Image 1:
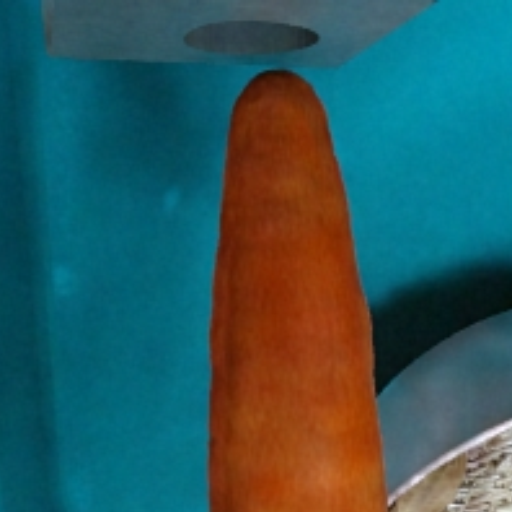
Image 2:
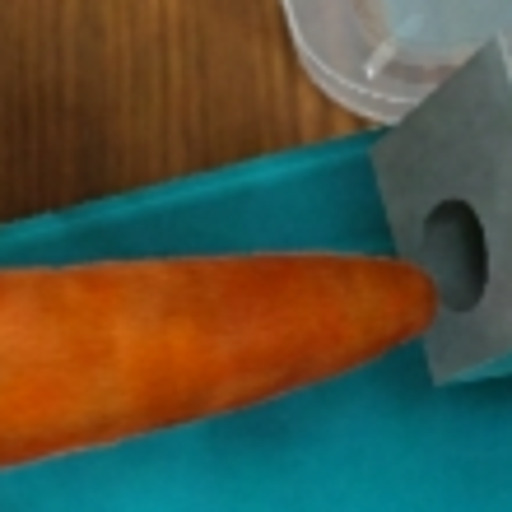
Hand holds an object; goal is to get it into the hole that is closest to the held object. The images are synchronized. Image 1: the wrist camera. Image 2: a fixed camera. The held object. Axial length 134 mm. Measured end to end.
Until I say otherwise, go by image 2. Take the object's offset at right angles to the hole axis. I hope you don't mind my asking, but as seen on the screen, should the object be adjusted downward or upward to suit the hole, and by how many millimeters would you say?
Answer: Upward, 4.6 mm

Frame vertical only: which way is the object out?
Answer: Toward the bottom

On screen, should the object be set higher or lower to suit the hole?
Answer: higher

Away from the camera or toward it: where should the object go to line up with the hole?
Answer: Toward it
